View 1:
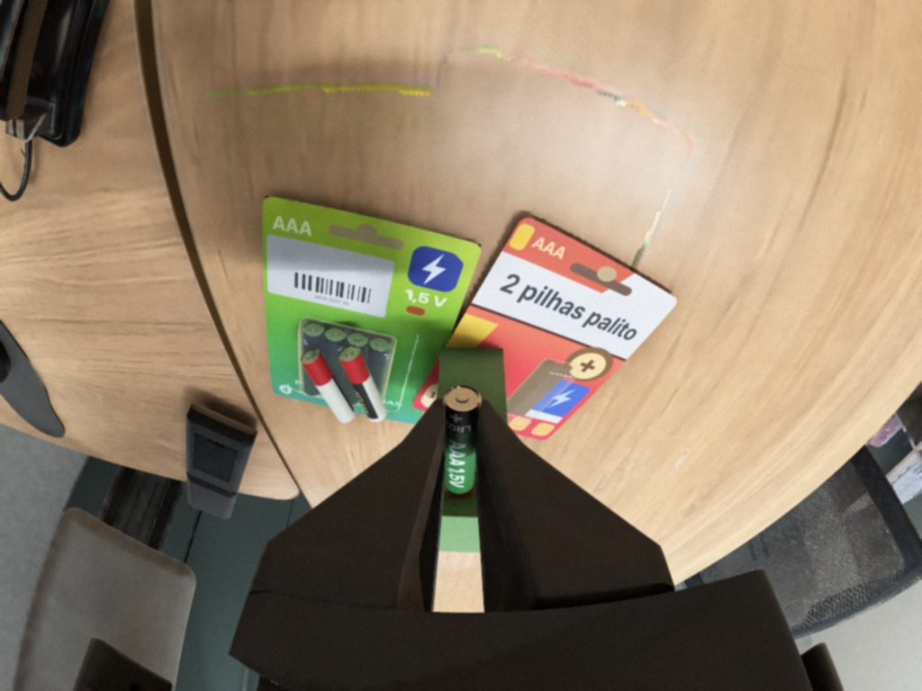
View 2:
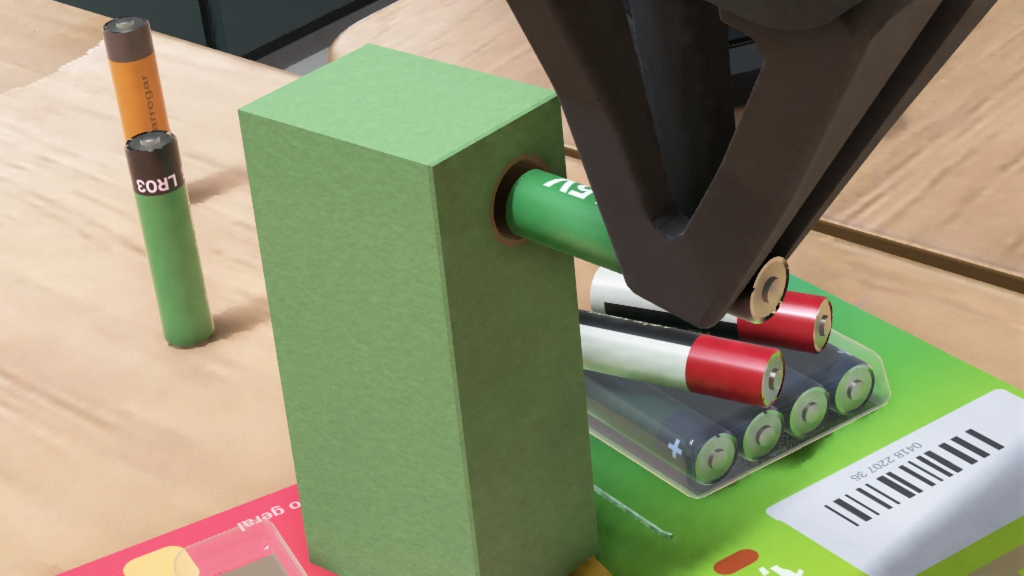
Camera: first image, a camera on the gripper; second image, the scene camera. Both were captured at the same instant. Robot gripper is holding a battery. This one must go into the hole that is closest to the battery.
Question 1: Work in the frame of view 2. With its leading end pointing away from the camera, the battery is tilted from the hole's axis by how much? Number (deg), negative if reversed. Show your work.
If it were straight, the battery would be seen about 53° from end-on
It's seen about 55° from end-on
Its rear end leans 55 - 53 = 2° further from the camera, so its leading end points nearer to the camera
Final answer: -2

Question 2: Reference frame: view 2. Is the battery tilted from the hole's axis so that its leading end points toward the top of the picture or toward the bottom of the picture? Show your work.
Leading end at (525,201)
30 mm back along its center line: (690,260)
If it were straight, that would be at (688,249)
The difference has a component of 10.0 px toward the bottom of the picture
At about 7.14 px/mm, that's 10.0 / 7.14 = 1.4 mm
Its rear end leans asin(1.4 / 30) = 3° that way, so its leading end points toward the top of the picture
Final answer: Up
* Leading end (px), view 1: (459,481)
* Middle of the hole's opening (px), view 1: (460,483)
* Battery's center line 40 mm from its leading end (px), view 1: (462,406)
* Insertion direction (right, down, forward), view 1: [-0.03, 0.73, 0.68]
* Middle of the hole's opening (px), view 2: (521,199)
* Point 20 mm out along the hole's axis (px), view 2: (628,231)
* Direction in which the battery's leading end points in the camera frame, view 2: [-0.77, -0.30, 0.56]
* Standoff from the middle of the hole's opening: 0.5 mm
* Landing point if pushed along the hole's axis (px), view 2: (522,200)
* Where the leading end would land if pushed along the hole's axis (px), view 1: (459,482)
